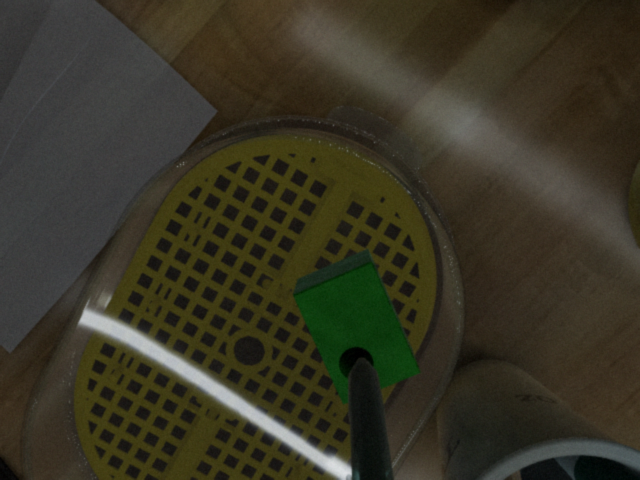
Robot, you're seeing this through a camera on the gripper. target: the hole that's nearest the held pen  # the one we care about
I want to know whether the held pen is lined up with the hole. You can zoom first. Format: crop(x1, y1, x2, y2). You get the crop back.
crop(320, 310, 420, 410)
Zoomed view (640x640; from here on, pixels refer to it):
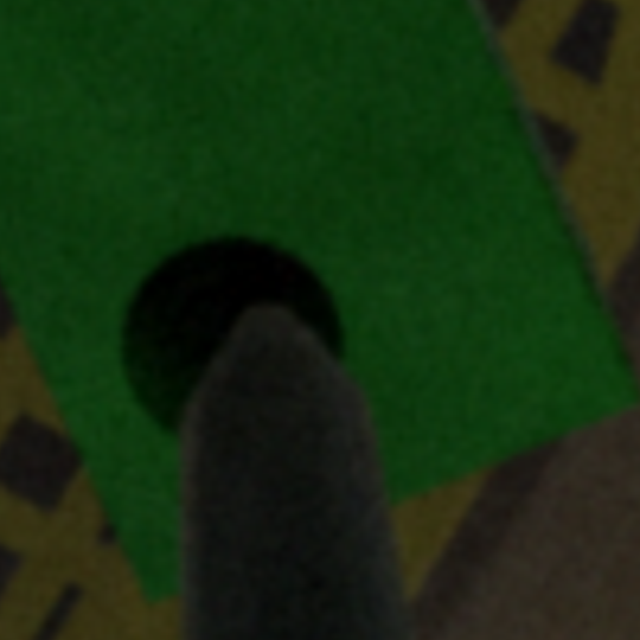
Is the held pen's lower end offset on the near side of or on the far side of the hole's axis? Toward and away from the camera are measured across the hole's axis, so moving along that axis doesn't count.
Near side
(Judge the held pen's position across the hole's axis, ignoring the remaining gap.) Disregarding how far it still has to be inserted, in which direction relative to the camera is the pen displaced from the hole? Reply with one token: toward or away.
toward
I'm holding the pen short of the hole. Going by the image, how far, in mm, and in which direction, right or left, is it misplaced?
2 mm, right
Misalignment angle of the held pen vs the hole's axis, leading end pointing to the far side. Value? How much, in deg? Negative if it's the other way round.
0
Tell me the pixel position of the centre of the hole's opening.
(232, 344)
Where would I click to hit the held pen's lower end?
(267, 325)
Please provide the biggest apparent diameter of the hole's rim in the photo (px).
222
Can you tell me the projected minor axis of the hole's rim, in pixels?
212
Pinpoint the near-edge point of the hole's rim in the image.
(223, 237)
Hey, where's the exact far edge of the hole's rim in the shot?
(241, 451)
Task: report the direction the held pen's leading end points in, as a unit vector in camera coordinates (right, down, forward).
[0.03, -0.15, 0.99]
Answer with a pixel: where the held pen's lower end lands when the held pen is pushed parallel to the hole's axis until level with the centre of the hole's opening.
(264, 290)
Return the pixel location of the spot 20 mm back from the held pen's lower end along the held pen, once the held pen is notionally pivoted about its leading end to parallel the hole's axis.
(279, 447)
